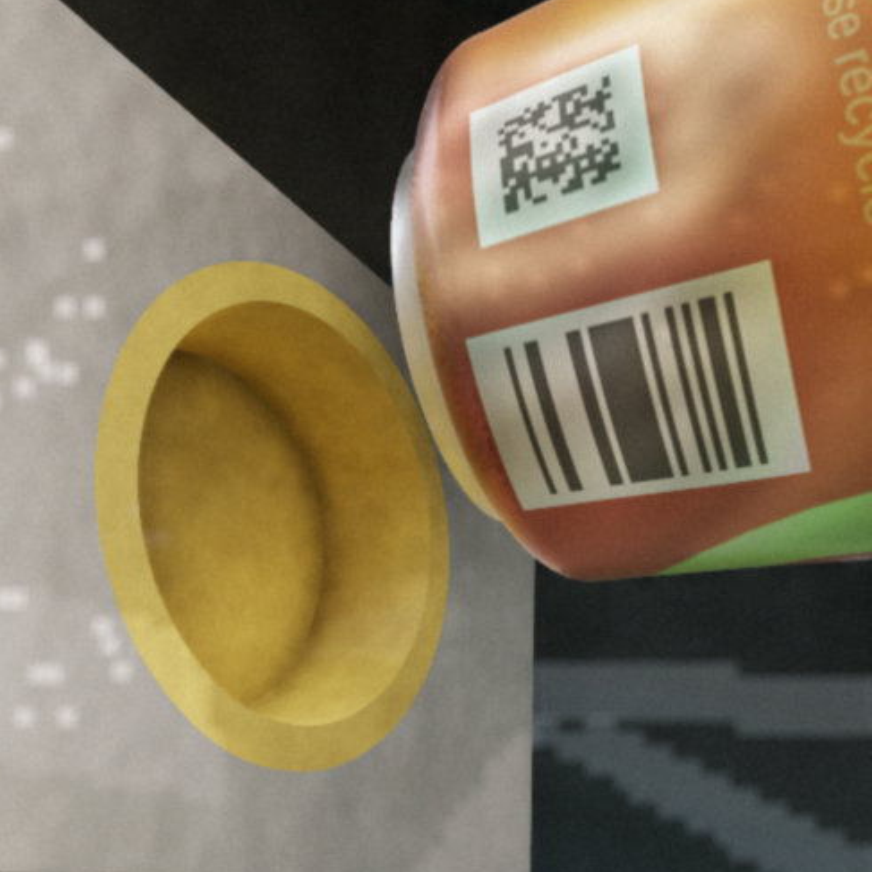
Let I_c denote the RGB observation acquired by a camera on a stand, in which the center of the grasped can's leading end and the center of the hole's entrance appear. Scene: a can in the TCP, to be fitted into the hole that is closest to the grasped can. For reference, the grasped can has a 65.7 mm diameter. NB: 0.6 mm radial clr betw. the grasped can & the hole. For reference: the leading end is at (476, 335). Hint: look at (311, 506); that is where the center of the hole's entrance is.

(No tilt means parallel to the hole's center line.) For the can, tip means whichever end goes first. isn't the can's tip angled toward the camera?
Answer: yes
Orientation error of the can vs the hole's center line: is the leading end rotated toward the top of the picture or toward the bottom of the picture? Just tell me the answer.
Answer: up
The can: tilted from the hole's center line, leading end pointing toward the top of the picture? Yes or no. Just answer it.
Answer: yes
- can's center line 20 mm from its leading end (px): (638, 292)
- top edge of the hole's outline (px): (255, 300)
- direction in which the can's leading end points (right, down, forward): [-0.83, 0.15, 0.54]
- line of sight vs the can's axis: 71°
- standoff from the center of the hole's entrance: 34.7 mm
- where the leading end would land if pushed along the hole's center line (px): (284, 399)
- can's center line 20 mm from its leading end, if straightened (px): (630, 284)
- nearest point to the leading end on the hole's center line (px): (508, 464)
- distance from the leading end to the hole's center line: 17.4 mm
